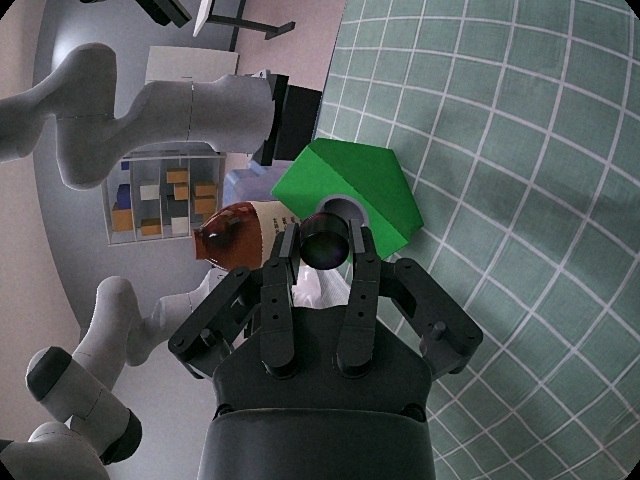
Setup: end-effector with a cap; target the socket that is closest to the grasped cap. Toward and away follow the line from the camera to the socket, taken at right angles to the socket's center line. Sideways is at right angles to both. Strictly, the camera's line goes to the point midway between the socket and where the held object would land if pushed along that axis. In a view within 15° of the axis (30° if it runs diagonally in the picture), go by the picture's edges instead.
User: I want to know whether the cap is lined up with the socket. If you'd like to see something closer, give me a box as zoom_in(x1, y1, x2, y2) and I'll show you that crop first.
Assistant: zoom_in(280, 160, 400, 280)
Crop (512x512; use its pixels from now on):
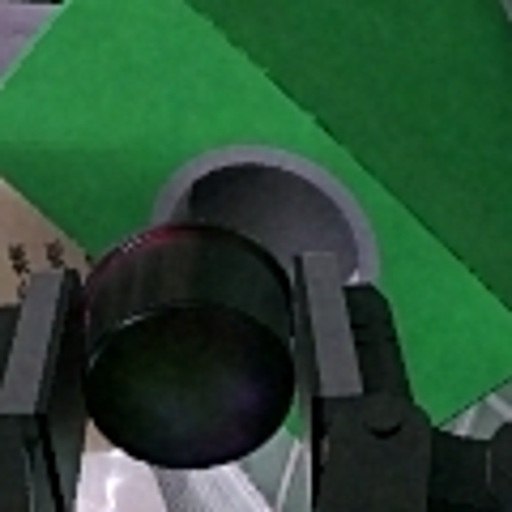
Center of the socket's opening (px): (261, 252)
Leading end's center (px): (187, 311)
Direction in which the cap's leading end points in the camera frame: [0.01, -0.59, 0.80]
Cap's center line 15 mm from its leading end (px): (188, 371)
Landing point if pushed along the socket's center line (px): (242, 215)
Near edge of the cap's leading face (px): (229, 224)
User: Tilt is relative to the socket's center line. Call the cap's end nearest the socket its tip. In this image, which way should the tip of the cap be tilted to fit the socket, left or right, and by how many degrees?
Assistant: Right, 17.1 degrees
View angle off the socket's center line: 34.0°
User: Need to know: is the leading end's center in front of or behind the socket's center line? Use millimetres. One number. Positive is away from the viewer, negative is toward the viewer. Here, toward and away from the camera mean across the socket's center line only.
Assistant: -5.1
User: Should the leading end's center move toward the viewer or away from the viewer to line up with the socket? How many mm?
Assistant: 5.1 mm away
